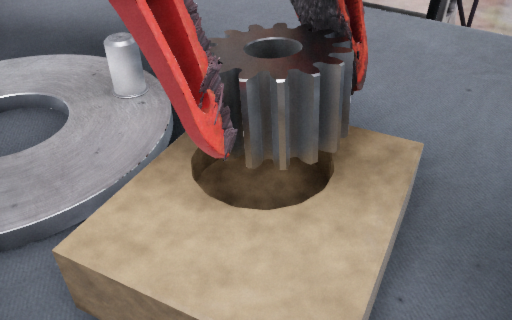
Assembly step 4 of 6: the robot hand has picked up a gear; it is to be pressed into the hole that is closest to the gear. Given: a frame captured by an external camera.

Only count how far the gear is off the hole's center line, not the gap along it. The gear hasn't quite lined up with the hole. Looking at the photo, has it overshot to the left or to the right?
It has overshot to the right.

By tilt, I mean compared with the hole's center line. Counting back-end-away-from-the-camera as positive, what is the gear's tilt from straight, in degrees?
2.8 degrees

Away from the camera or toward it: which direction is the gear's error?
Away from the camera.

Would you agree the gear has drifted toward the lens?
No

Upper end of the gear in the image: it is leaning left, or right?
left
